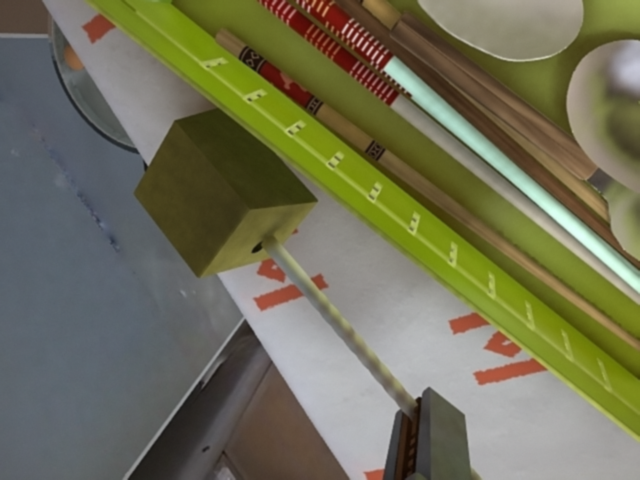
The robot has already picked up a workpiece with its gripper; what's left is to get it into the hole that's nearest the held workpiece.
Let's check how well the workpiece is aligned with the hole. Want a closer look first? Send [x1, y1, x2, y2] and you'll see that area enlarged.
[230, 190, 330, 290]
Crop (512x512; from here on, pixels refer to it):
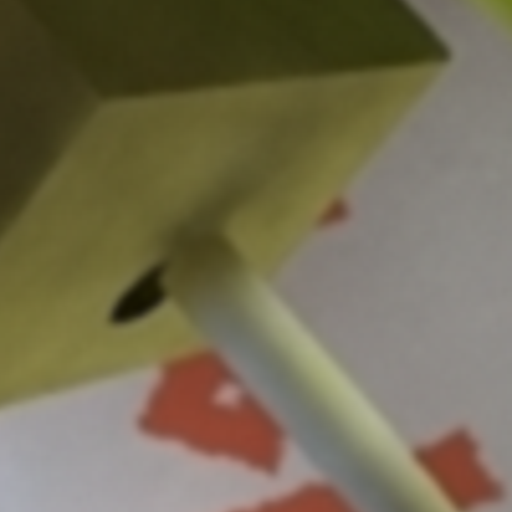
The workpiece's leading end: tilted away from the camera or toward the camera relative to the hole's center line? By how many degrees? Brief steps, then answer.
Leading end at [186, 254]
10 mm back along its center line: [271, 353]
If it were straight, that would be at [270, 353]
The difference has a component of 0.3 px away from the camera
At about 3.86 px/mm, that's 0.3 / 3.86 = 0.1 mm
Its tail end leans asin(0.1 / 10) = 1° that way, so its leading end points toward the camera
Final answer: 1 deg toward
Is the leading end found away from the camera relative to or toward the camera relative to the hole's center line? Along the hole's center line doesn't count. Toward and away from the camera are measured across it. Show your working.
Leading end at [186, 254], hole at [149, 292]
Gap along the axis ≈ 1.4 mm
Pushed straight in, it lands at [175, 240]
Its miss has a component of 22.8 px toward the camera
Scale that way ≈ 4.48 px/mm
Offset = 22.8 / 4.48 = 5.1 mm
Final answer: Toward
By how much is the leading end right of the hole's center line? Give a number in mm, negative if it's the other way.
+4.0
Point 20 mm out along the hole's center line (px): [313, 489]
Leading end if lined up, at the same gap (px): [160, 305]
